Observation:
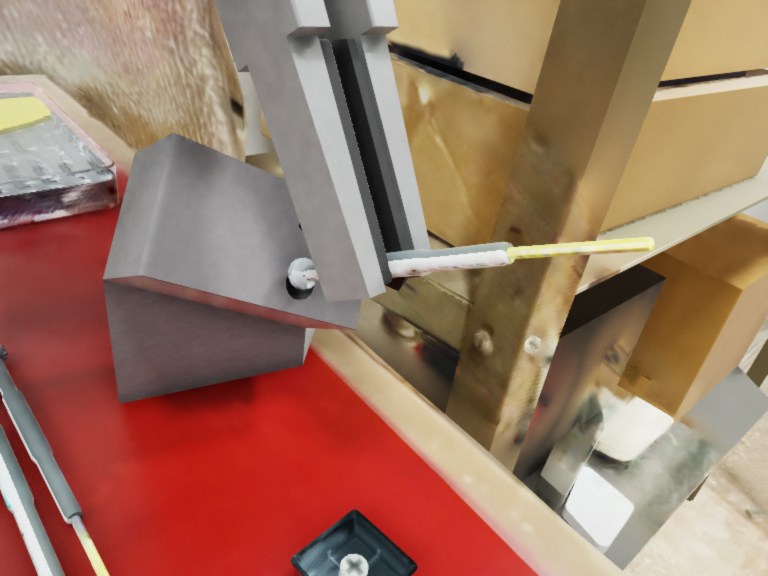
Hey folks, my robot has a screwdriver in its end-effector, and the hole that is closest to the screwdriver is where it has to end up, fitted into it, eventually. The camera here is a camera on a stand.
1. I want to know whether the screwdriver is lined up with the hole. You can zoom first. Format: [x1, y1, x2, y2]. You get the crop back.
[240, 220, 340, 320]
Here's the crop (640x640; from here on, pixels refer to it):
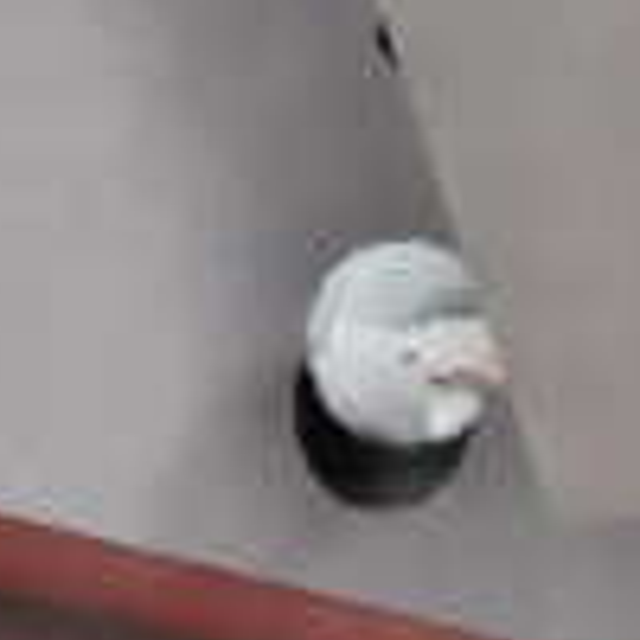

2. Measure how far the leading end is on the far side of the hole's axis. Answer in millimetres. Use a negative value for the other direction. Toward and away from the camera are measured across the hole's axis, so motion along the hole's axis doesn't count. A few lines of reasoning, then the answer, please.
Leading end at [385, 346], hole at [384, 407]
Gap along the axis ≈ 2.7 mm
Pushed straight in, it lands at [344, 349]
Its miss has a component of 35.9 px to the near side
Scale that way ≈ 23.31 px/mm
Offset = 35.9 / 23.31 = 1.5 mm
Final answer: -1.5
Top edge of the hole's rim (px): [377, 299]
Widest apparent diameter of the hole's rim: 215 px
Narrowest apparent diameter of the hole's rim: 178 px
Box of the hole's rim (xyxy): [293, 300, 471, 514]
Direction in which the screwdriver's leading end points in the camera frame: [-0.67, 0.03, 0.74]
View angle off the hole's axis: 33°
